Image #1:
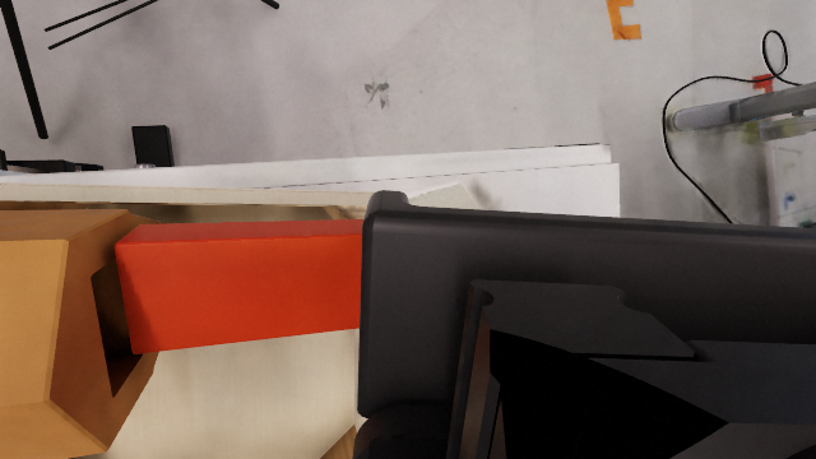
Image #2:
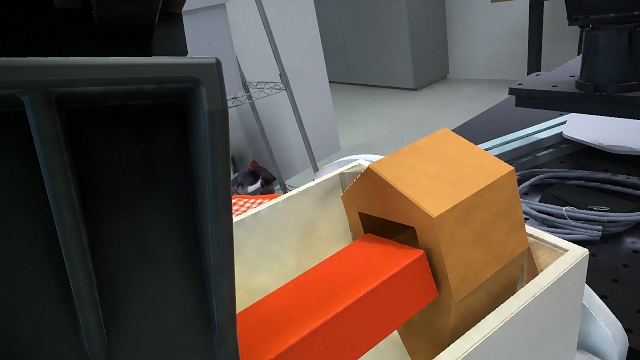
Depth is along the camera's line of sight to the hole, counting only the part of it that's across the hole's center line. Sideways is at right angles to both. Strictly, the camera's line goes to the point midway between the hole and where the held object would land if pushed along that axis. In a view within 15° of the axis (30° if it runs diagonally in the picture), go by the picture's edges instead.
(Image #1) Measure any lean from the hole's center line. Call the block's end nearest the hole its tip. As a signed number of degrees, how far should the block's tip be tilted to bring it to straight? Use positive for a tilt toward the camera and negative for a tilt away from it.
-1.6°
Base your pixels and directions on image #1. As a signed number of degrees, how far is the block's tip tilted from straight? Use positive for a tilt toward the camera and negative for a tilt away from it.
+1.6°
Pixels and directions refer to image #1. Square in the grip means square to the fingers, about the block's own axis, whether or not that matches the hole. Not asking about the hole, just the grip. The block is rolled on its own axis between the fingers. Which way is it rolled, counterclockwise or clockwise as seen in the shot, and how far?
Clockwise, 3.2°
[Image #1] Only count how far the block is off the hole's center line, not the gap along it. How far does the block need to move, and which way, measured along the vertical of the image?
7.6 mm toward the bottom
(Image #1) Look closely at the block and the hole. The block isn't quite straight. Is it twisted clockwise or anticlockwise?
anticlockwise
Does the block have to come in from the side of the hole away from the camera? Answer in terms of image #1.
Yes
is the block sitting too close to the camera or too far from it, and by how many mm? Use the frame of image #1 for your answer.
too far from the camera, 1.3 mm
